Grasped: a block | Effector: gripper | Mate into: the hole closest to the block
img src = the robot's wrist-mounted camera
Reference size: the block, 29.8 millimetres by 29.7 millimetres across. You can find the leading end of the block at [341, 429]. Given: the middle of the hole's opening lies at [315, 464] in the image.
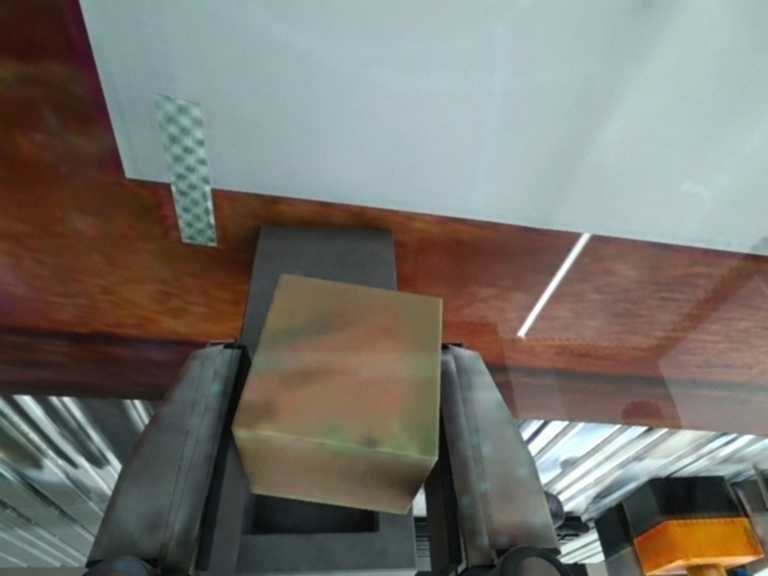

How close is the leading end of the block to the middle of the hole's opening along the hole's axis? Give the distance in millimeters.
27.0 mm
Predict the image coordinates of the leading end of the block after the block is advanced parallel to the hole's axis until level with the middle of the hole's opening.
[338, 473]
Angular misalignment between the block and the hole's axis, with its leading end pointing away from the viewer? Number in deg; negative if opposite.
1
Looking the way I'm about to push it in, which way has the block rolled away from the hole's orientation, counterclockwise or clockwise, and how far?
Clockwise, 8°.
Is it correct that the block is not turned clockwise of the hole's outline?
No
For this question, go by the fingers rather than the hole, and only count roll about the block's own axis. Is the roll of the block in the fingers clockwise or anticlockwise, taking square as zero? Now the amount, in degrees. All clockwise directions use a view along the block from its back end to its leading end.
Clockwise, 8°
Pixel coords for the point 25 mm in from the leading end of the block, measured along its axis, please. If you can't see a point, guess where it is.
[348, 369]
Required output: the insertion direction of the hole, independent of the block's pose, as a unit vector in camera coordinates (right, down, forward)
[-0.09, 0.64, 0.76]
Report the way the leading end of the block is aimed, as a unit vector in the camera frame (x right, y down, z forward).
[-0.12, 0.63, 0.77]
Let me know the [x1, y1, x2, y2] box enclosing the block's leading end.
[250, 357, 415, 515]
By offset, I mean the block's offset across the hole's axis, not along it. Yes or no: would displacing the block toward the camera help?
No
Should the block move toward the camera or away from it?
away
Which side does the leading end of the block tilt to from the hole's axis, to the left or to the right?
Left
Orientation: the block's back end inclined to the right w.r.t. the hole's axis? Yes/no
Yes
